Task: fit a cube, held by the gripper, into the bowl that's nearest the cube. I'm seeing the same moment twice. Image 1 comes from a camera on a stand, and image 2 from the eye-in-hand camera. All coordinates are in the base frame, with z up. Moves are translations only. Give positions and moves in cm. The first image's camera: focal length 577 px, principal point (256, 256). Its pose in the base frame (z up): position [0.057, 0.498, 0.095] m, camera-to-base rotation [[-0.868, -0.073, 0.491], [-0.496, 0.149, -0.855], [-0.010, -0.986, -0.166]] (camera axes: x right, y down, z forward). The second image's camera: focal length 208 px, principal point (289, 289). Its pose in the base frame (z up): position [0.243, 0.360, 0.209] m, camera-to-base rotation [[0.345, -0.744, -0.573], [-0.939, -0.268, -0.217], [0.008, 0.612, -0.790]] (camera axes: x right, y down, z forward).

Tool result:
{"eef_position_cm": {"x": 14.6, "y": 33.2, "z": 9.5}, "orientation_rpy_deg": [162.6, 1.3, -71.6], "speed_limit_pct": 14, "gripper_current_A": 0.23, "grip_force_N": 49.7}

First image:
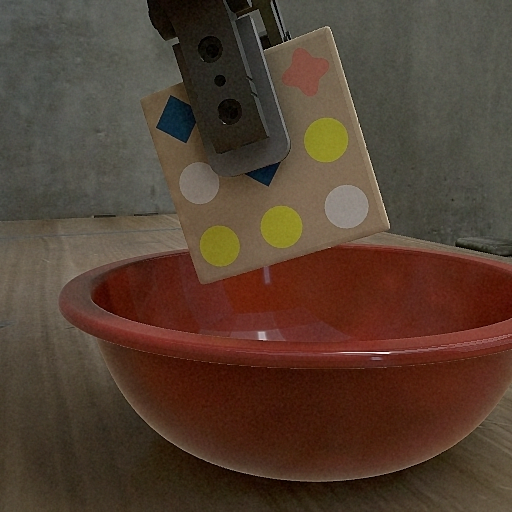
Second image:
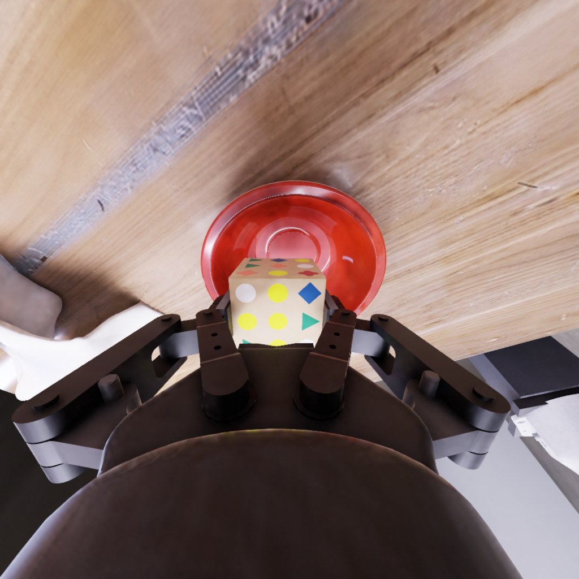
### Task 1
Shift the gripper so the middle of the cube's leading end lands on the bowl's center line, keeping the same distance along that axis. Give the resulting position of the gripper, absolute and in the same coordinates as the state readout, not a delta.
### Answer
{"x": 15.1, "y": 32.0, "z": 9.5}

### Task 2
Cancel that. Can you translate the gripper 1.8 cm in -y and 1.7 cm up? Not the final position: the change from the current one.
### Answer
{"x": 0.0, "y": -1.8, "z": 1.7}
